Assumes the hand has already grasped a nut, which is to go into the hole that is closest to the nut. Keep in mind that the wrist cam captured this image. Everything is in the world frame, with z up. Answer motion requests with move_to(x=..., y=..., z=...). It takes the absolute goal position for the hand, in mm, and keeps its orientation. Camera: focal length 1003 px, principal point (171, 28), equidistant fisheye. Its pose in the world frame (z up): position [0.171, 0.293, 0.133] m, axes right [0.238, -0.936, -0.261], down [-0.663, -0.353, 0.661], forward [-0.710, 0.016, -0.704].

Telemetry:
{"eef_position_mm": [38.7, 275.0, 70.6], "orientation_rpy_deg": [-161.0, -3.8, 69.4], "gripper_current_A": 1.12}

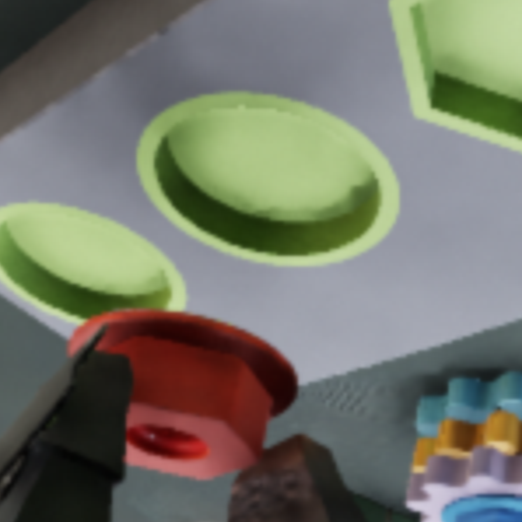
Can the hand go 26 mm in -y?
move_to(x=38.7, y=249.0, z=70.6)
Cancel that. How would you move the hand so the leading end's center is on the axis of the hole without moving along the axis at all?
move_to(x=42.6, y=270.8, z=70.6)
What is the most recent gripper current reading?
1.12 A
